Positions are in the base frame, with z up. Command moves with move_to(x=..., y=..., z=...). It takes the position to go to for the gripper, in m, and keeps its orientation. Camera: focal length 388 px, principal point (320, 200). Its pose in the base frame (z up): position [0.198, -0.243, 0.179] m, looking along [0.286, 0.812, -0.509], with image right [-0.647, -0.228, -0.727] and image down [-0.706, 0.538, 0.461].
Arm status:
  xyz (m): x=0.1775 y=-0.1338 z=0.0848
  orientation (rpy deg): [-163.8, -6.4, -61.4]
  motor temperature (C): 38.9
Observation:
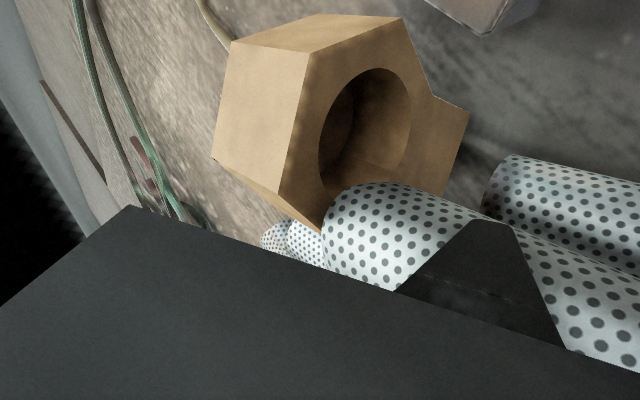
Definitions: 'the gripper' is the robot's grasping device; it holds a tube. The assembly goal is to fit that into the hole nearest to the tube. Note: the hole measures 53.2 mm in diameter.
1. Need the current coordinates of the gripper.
x=0.1775 y=-0.1338 z=0.0848
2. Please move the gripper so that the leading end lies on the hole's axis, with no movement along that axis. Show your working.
Now at x=0.1775 y=-0.1338 z=0.0848
Move by x=0.0175 y=-0.0305 z=-0.0129
x: 0.1775 + 0.0175 = 0.1950
y: -0.1338 - 0.0305 = -0.1643
z: 0.0848 - 0.0129 = 0.0719
=> move_to(x=0.1950, y=-0.1643, z=0.0719)
